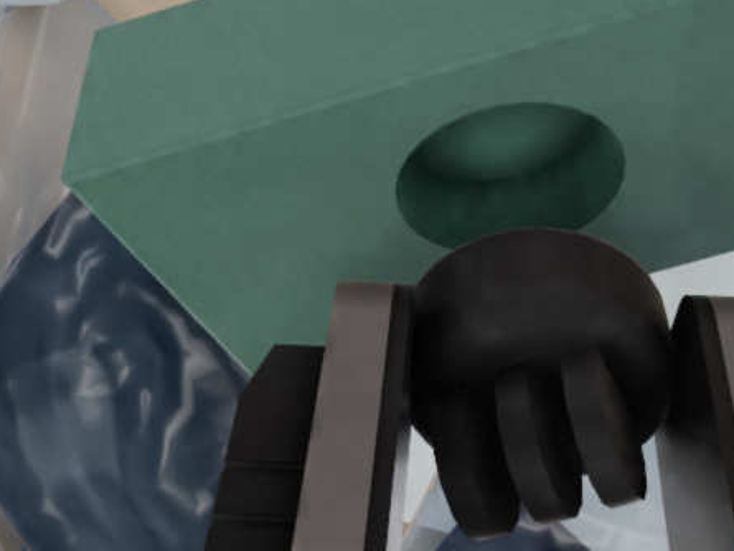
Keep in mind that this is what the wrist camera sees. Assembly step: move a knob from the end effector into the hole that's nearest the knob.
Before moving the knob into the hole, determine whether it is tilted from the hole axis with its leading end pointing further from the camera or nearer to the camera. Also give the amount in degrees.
14.2° further
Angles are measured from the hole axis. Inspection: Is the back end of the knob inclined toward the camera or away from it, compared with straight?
The back end is inclined 14.2° toward the camera.
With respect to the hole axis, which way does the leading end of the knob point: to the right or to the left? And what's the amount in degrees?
6.2° right
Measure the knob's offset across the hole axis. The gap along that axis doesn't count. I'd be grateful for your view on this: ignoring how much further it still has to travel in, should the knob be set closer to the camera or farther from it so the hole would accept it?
farther
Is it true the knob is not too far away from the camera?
Yes
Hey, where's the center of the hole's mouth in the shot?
[511, 184]
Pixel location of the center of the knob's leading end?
[534, 324]
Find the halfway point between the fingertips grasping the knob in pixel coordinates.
[544, 405]
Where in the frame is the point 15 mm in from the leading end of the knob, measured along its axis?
[540, 448]
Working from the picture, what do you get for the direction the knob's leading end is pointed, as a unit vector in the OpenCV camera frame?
[0.00, -0.52, 0.86]
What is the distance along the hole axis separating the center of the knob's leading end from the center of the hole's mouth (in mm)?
20
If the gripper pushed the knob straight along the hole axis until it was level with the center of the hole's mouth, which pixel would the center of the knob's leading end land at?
[505, 176]
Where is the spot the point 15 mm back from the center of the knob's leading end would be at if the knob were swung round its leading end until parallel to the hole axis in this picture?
[562, 467]
